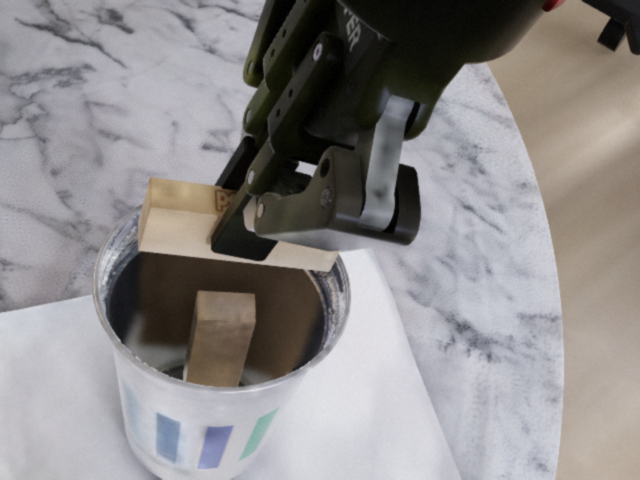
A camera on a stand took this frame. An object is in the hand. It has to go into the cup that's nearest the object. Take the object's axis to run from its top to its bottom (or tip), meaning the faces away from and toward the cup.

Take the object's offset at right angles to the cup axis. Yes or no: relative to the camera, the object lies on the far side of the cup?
Yes

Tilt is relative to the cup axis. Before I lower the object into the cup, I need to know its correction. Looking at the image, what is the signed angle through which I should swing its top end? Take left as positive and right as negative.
6°

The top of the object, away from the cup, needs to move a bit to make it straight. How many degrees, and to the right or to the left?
6° to the left

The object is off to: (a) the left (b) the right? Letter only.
b

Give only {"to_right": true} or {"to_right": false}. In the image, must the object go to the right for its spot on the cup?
{"to_right": false}

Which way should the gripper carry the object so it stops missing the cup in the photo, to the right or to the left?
It should carry it to the left.

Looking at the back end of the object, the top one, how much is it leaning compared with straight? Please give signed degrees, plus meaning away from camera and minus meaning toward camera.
+3°

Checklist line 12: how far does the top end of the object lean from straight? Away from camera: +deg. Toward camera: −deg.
3°
